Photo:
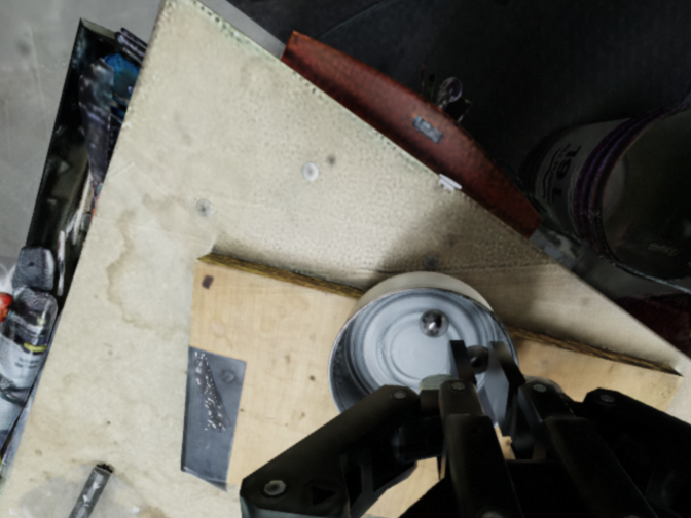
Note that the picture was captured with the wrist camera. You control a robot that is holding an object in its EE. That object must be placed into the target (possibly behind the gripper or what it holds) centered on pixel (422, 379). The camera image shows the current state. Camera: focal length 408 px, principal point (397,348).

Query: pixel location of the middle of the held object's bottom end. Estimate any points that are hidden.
(474,358)
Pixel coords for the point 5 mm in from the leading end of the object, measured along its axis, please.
(476,365)
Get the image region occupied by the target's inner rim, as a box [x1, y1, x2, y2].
[331, 289, 516, 454]
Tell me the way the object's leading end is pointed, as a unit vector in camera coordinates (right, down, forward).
[0.03, -0.58, 0.81]
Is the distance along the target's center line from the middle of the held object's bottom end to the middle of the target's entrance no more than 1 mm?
No
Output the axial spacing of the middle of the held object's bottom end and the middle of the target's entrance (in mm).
5.6 mm
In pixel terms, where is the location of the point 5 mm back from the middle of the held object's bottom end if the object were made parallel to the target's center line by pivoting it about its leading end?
(476,363)
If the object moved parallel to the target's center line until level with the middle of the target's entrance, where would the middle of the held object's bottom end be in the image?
(473,353)
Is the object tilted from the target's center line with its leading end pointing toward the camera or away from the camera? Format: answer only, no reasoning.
Toward
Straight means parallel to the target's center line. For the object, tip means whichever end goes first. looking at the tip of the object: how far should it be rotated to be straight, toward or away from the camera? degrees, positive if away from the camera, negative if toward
+11°
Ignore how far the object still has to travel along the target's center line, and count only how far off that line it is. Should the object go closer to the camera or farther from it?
Farther
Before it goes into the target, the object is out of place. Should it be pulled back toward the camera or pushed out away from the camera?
Pushed out
